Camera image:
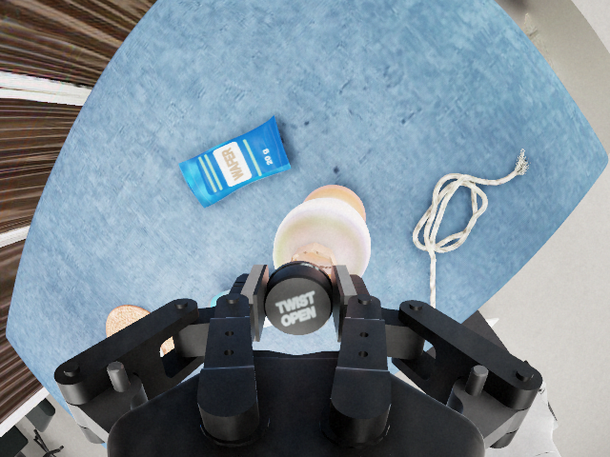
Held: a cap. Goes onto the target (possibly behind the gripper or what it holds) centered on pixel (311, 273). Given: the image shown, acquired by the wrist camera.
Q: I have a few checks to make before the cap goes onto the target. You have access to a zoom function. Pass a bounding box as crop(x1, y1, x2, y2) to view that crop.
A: crop(250, 240, 360, 350)
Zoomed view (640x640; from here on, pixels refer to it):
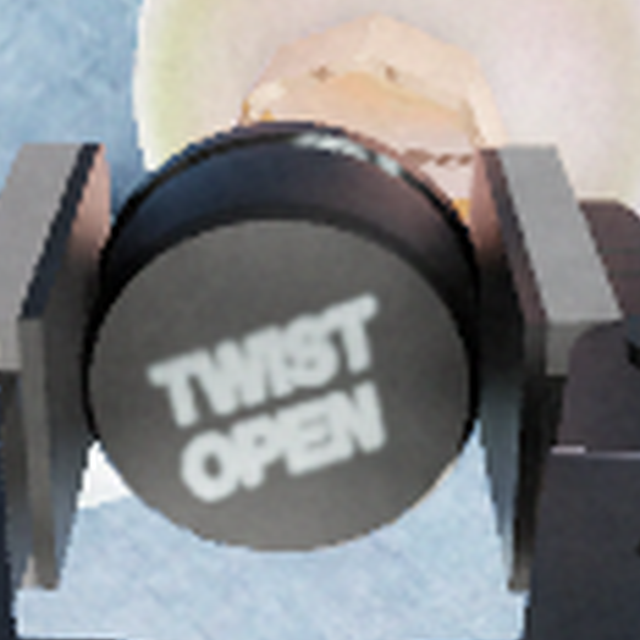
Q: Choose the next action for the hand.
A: Swing the cap's tail end 7° left, pivoting on its leading end. Move the cap 2.8 mm right and 5.1 mm to the near side. Then guide it straight on.
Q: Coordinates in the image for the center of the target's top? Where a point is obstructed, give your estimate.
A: (359, 194)
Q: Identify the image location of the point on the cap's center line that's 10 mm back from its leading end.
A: (287, 354)
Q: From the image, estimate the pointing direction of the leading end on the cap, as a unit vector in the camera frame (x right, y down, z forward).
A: [0.00, -0.24, 0.97]
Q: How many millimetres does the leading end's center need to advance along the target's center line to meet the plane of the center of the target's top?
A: 15.3 mm
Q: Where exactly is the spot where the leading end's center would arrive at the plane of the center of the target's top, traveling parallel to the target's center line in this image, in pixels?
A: (313, 233)
